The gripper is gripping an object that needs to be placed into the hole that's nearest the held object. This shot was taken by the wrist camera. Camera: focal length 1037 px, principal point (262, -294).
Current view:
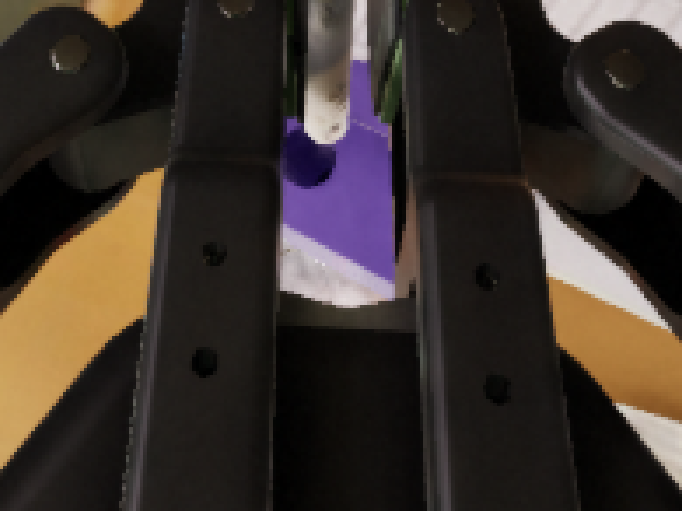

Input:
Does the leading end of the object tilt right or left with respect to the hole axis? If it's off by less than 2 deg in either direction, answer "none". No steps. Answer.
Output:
Left
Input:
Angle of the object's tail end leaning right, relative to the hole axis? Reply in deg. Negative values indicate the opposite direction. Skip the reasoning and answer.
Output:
+11.9
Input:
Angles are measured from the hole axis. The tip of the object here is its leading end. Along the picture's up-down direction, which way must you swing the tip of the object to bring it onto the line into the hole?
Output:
Upward
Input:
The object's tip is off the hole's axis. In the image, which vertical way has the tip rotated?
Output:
Down
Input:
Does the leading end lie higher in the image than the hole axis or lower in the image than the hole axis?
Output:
Higher
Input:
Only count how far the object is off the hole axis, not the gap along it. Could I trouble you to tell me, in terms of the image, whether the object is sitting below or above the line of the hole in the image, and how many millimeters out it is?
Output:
Above, 3 mm
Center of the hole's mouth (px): (307, 156)
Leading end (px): (325, 122)
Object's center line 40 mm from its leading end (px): (330, 9)
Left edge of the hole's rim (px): (277, 157)
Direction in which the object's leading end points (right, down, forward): [0.02, 0.77, 0.64]
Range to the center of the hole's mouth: 24.3 cm
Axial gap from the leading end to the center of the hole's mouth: 12 mm
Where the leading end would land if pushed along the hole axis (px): (336, 138)
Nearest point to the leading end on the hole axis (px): (295, 141)
